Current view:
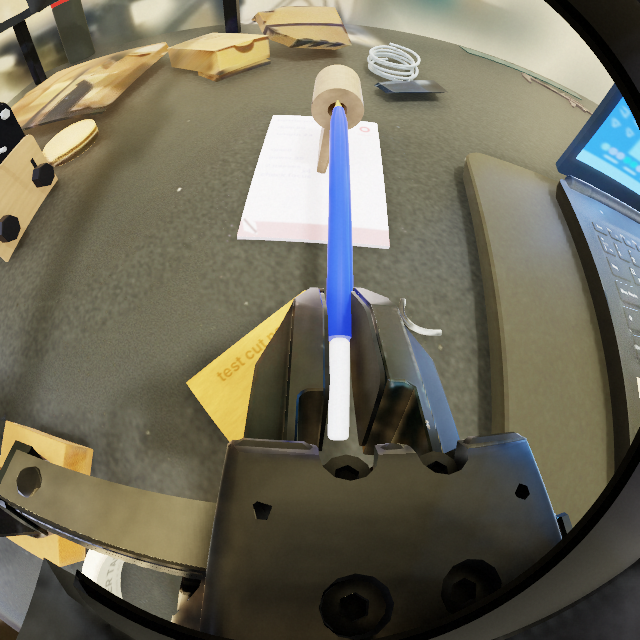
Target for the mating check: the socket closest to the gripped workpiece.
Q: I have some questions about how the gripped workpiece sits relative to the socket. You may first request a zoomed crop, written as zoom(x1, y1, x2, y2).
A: zoom(300, 50, 400, 150)
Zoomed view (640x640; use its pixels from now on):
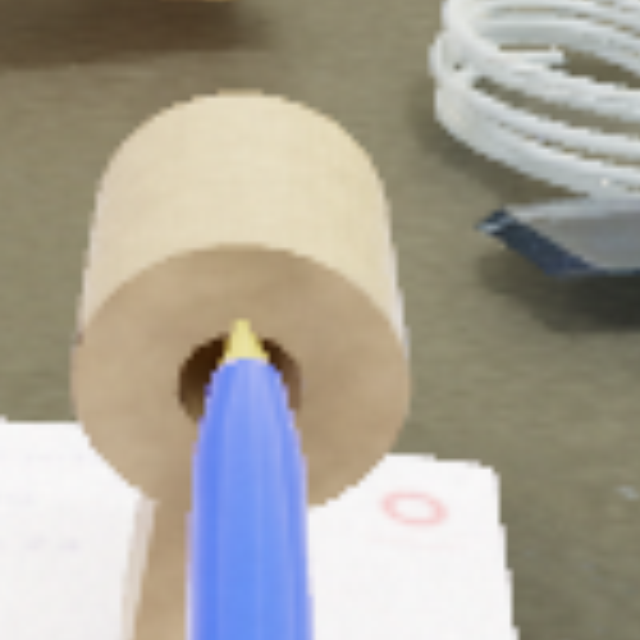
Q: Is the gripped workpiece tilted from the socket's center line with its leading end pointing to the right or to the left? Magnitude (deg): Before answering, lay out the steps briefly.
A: Leading end at x=242, y=324
30 mm back along its center line: x=245, y=522
If it were straight, that would be at x=241, y=486
The difference has a component of 5.1 px to the right
At about 13.48 px/mm, that's 5.1 / 13.48 = 0.4 mm
Its back end leans asin(0.4 / 30) = 1° that way, so its leading end points to the left
Answer: Left, 1°
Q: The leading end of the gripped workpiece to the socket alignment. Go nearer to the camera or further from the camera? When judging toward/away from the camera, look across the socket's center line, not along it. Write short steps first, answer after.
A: Leading end at x=242, y=324, socket at x=240, y=387
Gap along the axis ≈ 0.3 mm
Pushed straight in, it lands at x=242, y=322
Its miss has a component of 65.3 px nearer to the camera
Scale that way ≈ 9.78 px/mm
Offset = 65.3 / 9.78 = 6.7 mm
Answer: Further
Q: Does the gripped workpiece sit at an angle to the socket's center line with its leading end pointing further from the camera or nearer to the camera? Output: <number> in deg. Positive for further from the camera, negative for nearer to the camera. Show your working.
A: Leading end at x=242, y=324
30 mm back along its center line: x=245, y=522
If it were straight, that would be at x=241, y=486
The difference has a component of 36.9 px further from the camera
At about 11.01 px/mm, that's 36.9 / 11.01 = 3.4 mm
Its back end leans asin(3.4 / 30) = 7° that way, so its leading end points nearer to the camera
Answer: -7
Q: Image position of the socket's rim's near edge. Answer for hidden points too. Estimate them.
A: x=240, y=333
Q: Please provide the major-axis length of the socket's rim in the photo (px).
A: 128 px
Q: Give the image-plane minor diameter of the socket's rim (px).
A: 105 px
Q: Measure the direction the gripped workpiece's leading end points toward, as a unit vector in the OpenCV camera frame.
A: [0.03, -0.94, 0.34]
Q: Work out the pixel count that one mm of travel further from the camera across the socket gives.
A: 9.6
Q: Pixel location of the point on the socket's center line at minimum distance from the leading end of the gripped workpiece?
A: x=240, y=389
